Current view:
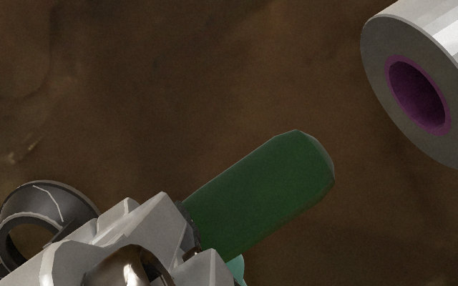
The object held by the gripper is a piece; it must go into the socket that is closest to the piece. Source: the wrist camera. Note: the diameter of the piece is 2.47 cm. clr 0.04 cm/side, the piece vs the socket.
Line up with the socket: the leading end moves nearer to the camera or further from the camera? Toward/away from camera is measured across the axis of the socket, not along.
Further
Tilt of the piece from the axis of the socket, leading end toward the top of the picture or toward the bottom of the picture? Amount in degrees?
1° up
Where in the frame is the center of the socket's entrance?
(415, 95)
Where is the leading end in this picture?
(323, 152)
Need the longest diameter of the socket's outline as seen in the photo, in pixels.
81
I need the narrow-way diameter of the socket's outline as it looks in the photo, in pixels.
36
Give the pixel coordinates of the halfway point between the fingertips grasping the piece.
(184, 238)
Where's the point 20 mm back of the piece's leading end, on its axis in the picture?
(269, 187)
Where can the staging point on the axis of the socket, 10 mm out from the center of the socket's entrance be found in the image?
(389, 112)
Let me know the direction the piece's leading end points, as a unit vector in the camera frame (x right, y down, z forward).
[0.84, -0.54, 0.03]
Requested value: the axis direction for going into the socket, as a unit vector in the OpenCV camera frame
[0.85, -0.53, 0.04]
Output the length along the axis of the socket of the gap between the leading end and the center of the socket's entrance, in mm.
35.3
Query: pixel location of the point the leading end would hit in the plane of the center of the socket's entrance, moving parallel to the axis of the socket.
(416, 93)
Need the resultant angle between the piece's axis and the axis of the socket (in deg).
1
